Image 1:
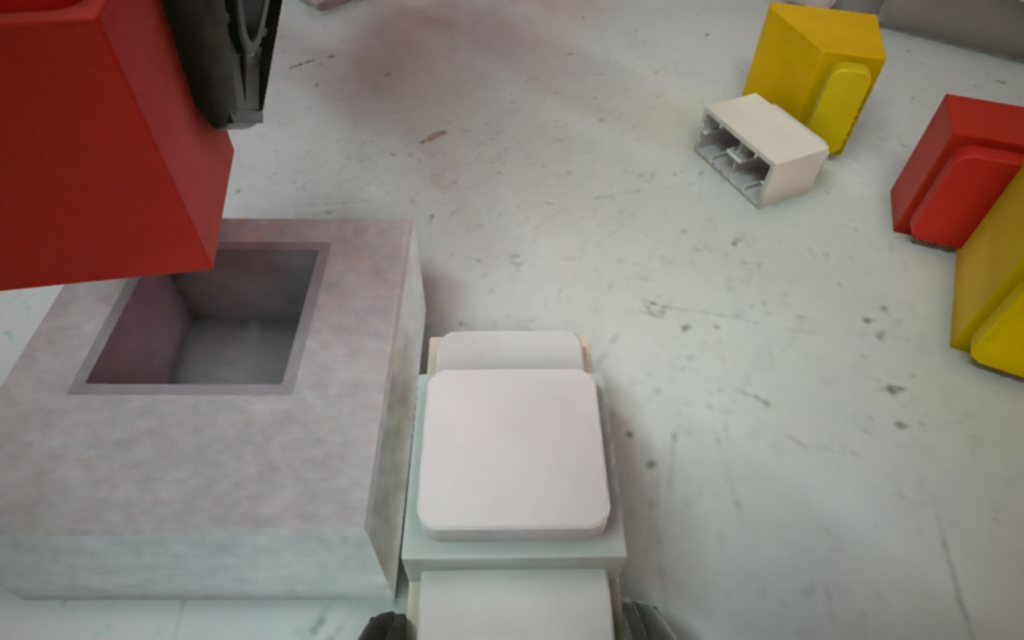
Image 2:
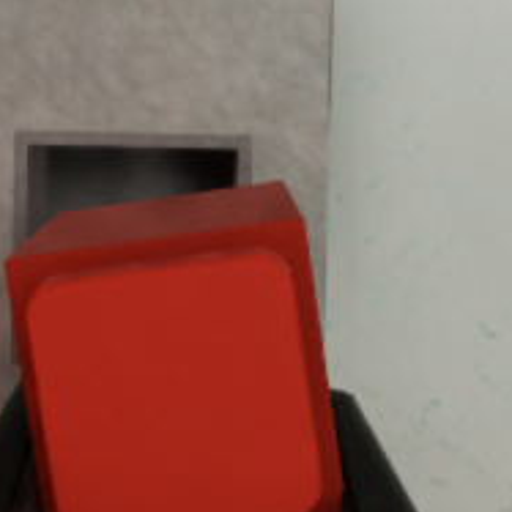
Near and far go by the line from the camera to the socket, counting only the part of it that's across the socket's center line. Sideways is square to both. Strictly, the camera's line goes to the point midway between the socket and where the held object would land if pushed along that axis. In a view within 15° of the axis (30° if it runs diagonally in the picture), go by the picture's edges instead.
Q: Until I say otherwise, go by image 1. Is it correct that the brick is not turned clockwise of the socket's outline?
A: Yes

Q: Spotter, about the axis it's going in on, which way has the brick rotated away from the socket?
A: Counterclockwise

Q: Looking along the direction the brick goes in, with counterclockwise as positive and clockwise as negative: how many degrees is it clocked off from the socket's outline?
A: 10°

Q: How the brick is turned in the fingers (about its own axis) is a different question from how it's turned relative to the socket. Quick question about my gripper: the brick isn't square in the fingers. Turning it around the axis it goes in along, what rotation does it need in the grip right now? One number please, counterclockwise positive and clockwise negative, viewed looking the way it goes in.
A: -10°

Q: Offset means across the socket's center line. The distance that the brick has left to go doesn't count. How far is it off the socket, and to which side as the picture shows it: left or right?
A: 5 mm to the left

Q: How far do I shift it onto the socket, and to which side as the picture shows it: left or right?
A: 5 mm to the right

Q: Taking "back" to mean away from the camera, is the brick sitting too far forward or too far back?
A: too far back
